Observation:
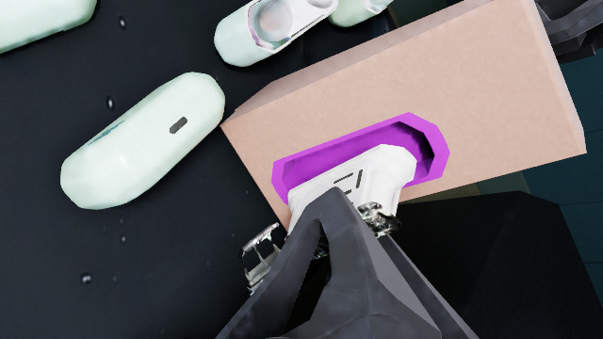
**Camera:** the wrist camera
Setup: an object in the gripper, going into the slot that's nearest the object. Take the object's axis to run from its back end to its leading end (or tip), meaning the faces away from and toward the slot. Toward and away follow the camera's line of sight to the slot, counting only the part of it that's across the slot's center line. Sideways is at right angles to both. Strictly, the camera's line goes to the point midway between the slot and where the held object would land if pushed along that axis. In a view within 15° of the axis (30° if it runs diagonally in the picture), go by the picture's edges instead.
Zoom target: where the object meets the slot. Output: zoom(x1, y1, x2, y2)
zoom(290, 0, 560, 270)
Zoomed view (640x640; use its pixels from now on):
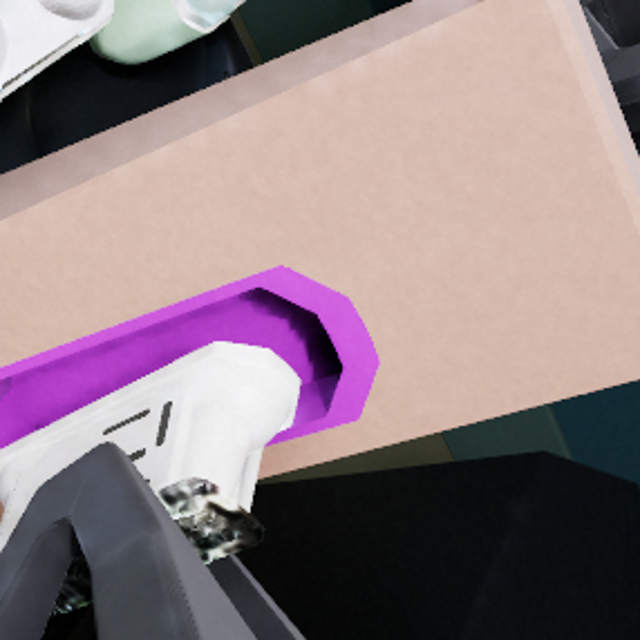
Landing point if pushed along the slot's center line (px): [145, 417]
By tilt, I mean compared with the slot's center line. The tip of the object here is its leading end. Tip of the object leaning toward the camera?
Yes
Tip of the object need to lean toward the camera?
No
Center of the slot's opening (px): [146, 400]
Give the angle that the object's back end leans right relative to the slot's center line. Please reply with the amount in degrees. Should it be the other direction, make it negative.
13
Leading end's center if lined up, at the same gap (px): [138, 414]
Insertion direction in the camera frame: [0.37, -0.50, 0.78]
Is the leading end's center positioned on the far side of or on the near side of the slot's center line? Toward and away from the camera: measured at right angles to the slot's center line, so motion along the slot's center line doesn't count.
Far side
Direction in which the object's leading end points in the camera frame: [0.23, -0.73, 0.65]
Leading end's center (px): [136, 431]
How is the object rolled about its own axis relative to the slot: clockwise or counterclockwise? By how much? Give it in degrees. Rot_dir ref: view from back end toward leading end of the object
Counterclockwise, 10°
